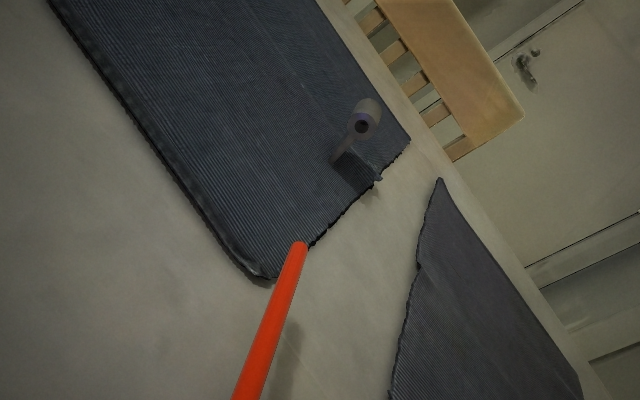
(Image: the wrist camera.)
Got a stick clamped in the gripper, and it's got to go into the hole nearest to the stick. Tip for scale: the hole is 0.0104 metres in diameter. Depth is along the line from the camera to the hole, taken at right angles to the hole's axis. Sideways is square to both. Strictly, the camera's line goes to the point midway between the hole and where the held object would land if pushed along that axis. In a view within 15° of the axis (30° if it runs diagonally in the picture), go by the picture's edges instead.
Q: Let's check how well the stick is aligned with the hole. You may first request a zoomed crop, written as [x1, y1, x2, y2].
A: [200, 50, 430, 280]
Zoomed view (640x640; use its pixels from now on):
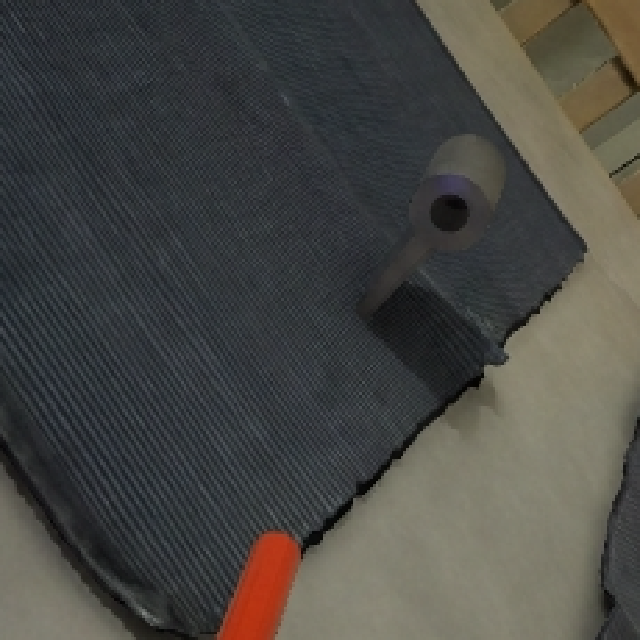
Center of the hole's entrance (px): [449, 213]
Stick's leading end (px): [276, 552]
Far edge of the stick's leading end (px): [268, 572]
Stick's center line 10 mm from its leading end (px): [265, 583]
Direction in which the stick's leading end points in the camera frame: [0.14, -0.40, 0.90]
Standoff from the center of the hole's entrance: 164 mm
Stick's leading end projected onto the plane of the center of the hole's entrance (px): [426, 236]
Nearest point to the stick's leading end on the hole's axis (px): [311, 520]
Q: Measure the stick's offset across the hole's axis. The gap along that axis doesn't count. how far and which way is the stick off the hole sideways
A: 3 mm left
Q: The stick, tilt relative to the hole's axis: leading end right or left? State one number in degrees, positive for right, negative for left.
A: -2.8
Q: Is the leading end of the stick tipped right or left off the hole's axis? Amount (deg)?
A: 2.8 degrees left
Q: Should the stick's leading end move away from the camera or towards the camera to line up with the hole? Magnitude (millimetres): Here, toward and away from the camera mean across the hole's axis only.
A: 8 mm towards
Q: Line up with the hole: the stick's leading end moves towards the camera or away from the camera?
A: Towards
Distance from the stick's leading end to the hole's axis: 9 mm
